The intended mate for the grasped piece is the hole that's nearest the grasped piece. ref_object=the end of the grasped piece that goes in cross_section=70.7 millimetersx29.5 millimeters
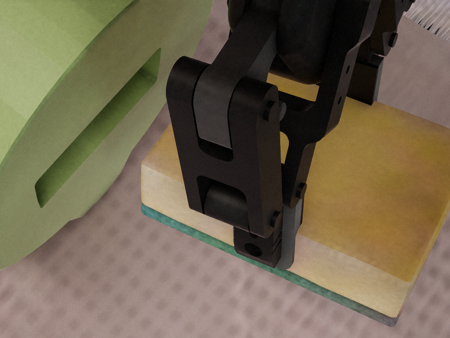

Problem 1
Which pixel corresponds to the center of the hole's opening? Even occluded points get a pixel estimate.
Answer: (100, 128)
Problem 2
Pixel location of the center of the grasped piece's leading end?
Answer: (184, 126)
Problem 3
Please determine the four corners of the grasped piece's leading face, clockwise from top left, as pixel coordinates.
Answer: (229, 42), (225, 96), (138, 213), (135, 162)
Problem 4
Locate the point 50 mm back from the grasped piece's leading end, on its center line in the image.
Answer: (305, 176)
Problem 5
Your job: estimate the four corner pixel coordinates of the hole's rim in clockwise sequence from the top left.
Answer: (161, 44), (157, 80), (40, 209), (33, 184)
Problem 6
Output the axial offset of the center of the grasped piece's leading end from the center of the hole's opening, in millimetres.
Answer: 24.1 mm
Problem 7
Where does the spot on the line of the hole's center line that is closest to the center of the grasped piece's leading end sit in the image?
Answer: (149, 167)
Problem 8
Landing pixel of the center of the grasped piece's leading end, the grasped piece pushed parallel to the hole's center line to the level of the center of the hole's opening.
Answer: (135, 88)
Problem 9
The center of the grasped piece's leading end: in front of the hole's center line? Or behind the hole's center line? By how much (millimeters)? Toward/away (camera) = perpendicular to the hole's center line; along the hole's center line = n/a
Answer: behind, 5.6 mm
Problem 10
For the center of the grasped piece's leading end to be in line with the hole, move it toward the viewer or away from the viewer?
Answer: toward
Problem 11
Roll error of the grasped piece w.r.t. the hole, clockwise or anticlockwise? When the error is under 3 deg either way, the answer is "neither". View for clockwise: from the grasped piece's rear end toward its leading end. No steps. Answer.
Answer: clockwise
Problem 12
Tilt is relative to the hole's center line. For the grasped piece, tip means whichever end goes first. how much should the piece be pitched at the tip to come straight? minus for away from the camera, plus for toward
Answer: +10°
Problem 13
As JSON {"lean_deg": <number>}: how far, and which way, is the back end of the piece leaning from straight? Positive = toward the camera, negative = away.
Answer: {"lean_deg": 10}
